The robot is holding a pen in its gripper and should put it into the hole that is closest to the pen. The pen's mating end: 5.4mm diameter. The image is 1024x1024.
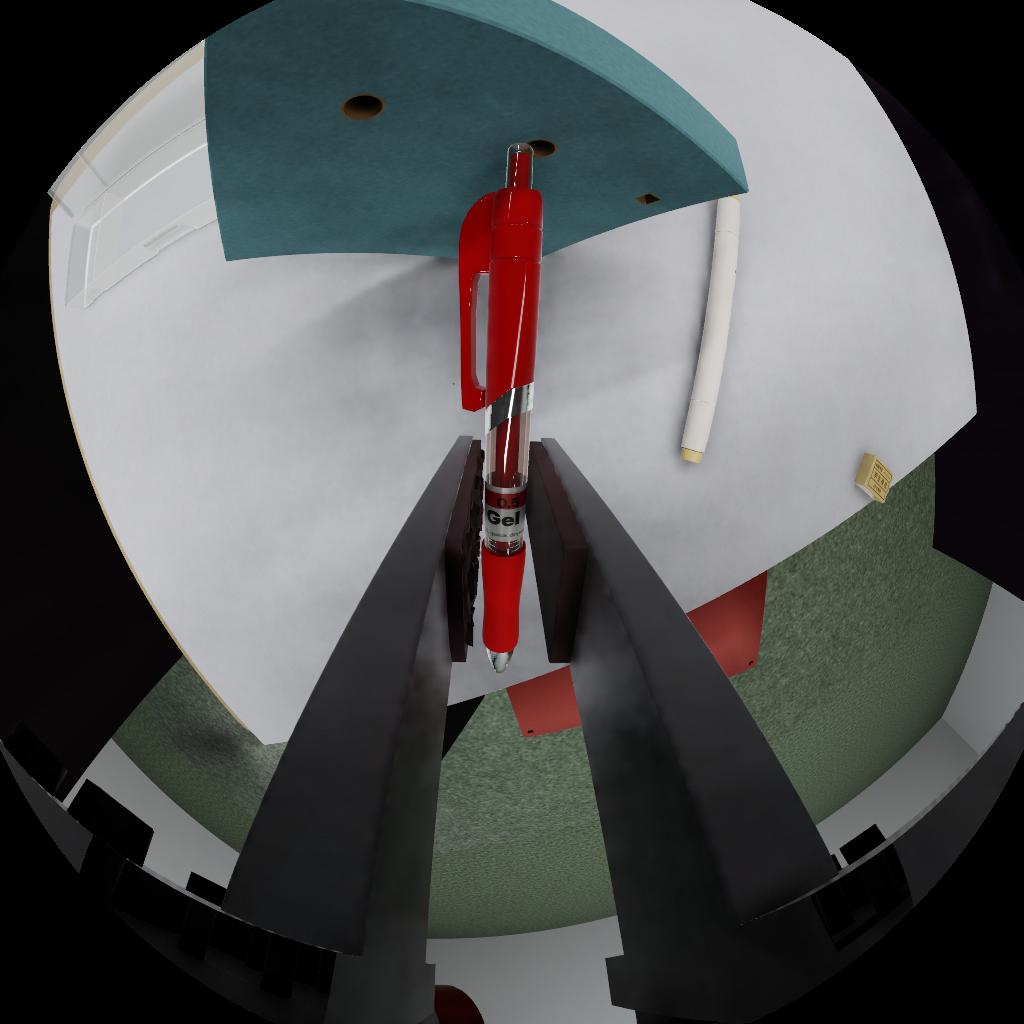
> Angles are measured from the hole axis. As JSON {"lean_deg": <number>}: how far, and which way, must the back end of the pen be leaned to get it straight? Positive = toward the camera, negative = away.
{"lean_deg": 12.0}
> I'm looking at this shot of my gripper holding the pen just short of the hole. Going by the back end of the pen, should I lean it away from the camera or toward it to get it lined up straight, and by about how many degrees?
Toward the camera, 12.0°
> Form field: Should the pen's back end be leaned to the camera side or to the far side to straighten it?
The back end should be leaned 12.0° to the camera side.
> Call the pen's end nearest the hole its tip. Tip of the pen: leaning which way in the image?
Right
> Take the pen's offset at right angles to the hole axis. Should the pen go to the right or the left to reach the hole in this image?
The right
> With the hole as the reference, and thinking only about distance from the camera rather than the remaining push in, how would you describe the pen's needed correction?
Further from the camera
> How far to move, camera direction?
4.0 mm away from the camera.
